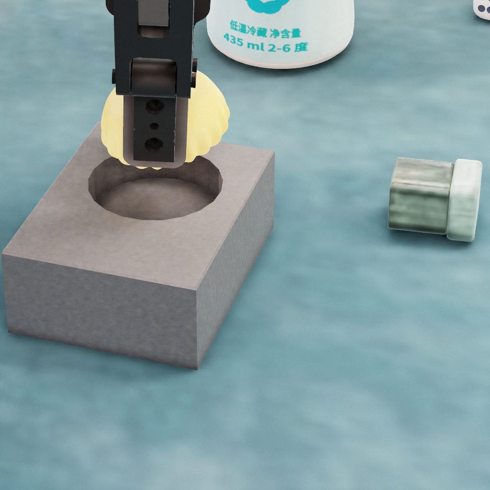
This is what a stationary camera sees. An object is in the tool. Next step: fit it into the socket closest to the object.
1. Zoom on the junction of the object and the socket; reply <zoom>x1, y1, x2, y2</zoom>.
<zoom>70, 40, 320, 290</zoom>
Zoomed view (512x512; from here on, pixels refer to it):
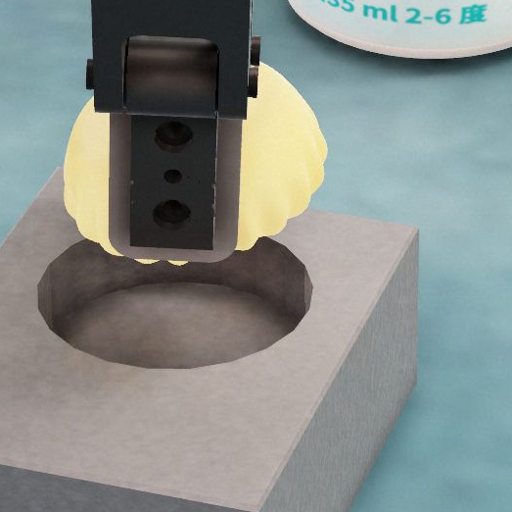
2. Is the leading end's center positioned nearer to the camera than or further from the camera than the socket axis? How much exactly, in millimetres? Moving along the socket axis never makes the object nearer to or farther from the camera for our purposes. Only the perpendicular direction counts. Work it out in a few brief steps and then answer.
Leading end at (200, 193), socket at (174, 291)
Gap along the axis ≈ 15.5 mm
Pushed straight in, it lands at (202, 267)
Its miss has a component of 23.7 px further from the camera
Scale that way ≈ 3.04 px/mm
Offset = 23.7 / 3.04 = 7.8 mm
=> further, 7.8 mm
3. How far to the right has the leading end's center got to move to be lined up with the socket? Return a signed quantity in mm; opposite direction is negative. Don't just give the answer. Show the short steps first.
Leading end at (200, 193), socket at (174, 291)
Gap along the axis ≈ 15.5 mm
Pushed straight in, it lands at (202, 267)
Its miss has a component of 28.2 px to the right
Scale that way ≈ 5.62 px/mm
Offset = 28.2 / 5.62 = 5.0 mm
=> -5.0
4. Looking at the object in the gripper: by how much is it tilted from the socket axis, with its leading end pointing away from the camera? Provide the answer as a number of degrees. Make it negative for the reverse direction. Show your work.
Leading end at (200, 193)
10 mm back along its center line: (189, 147)
If it were straight, that would be at (199, 144)
The difference has a component of 1.9 px nearer to the camera
At about 2.93 px/mm, that's 1.9 / 2.93 = 0.6 mm
Its top leans asin(0.6 / 10) = 3° that way, so its leading end points further from the camera
=> 3
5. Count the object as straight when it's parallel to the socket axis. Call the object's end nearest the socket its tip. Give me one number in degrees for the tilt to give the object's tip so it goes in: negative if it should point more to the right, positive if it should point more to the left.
+10°
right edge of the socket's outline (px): (313, 287)
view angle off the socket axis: 57 deg
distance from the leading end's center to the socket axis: 9.3 mm
